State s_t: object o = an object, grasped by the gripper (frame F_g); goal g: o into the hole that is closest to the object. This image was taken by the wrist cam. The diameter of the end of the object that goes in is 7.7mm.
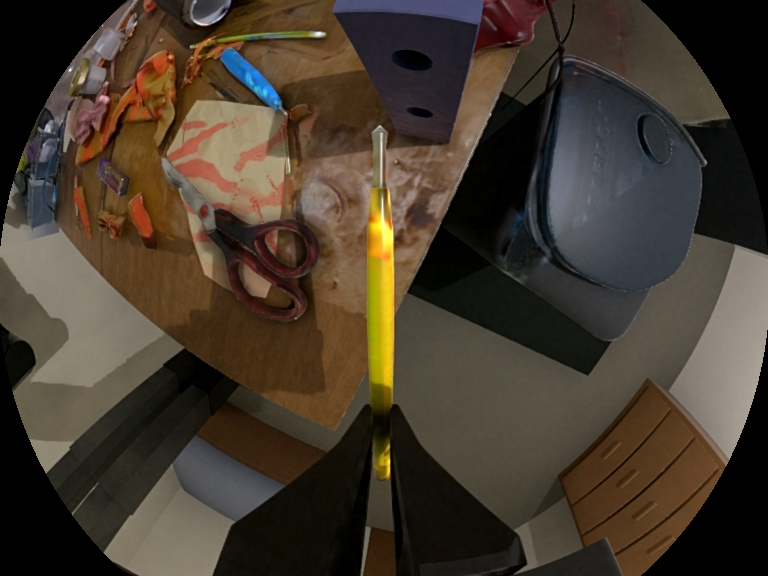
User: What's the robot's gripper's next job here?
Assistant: Swing the object's back end 12° left, pivoting on its leading end. Move the object 4.4 mm right. Then guide it straight in.
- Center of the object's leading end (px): [379, 125]
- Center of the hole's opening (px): [411, 60]
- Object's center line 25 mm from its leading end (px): [379, 211]
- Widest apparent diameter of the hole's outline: 43 px
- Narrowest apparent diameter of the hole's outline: 19 px
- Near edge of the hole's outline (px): [414, 50]
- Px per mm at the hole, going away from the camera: 1.6
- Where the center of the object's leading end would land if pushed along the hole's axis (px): [396, 58]
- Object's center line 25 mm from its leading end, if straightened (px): [361, 209]
